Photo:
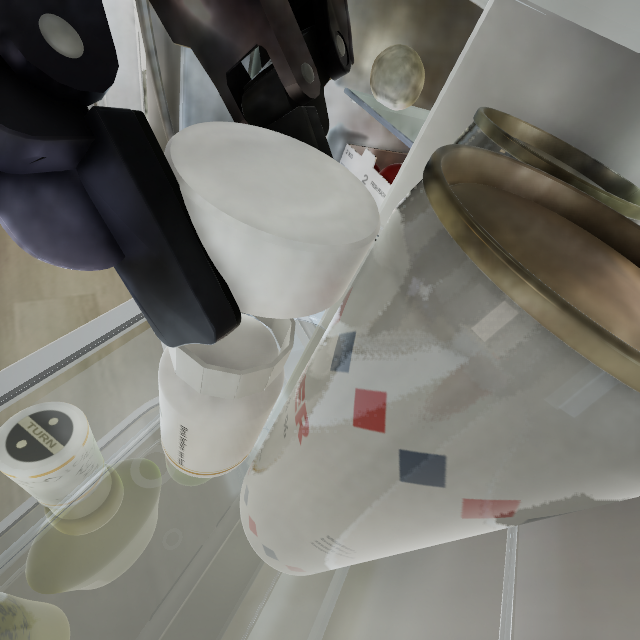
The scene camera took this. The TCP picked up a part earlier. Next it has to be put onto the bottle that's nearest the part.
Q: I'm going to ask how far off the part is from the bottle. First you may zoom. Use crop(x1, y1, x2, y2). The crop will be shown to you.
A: crop(160, 100, 460, 400)
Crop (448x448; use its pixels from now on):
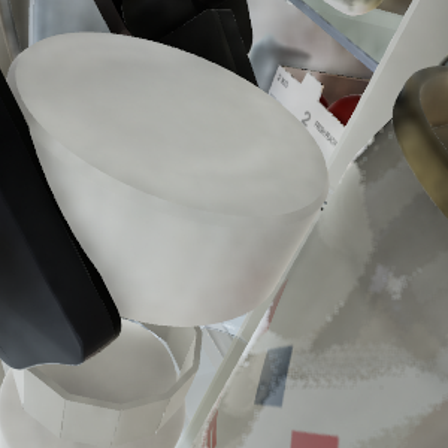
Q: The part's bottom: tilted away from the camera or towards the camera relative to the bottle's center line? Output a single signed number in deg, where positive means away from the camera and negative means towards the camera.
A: 0
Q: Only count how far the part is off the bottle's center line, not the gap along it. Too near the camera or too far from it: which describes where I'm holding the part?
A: Too near the camera.
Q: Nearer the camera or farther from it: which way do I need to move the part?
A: Farther from it.
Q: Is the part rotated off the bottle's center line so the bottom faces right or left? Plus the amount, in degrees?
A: left, 1°
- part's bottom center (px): [154, 221]
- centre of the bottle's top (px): [114, 329]
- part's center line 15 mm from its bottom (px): [179, 137]
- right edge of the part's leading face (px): [280, 260]
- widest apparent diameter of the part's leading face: 288 px
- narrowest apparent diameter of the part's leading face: 173 px
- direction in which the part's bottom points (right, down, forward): [-0.35, 0.62, 0.70]
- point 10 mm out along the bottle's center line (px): [122, 296]
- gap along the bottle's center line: 30.4 mm
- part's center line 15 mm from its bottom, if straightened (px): [177, 136]
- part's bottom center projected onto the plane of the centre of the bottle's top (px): [123, 336]
